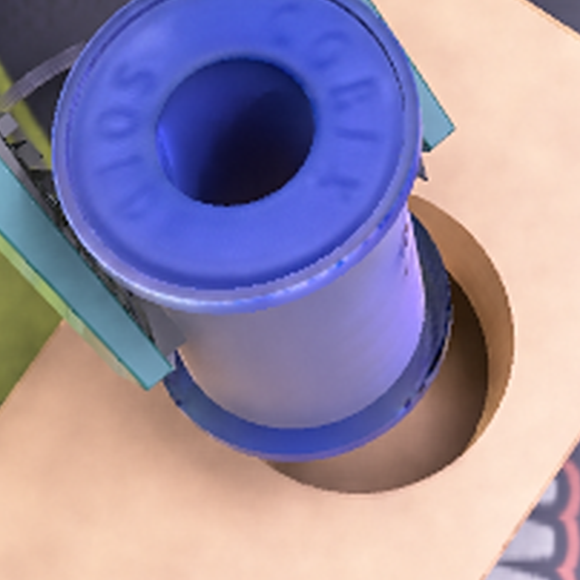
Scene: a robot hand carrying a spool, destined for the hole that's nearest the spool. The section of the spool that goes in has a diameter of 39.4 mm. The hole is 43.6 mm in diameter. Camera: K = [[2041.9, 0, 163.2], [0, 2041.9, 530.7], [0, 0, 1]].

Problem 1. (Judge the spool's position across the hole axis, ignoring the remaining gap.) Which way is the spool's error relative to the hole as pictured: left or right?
Left
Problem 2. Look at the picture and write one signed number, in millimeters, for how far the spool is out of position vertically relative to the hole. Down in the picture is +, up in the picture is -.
+0.9 mm
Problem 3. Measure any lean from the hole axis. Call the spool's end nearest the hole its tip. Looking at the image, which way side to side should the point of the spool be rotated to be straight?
Left
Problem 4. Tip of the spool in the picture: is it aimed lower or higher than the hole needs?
lower
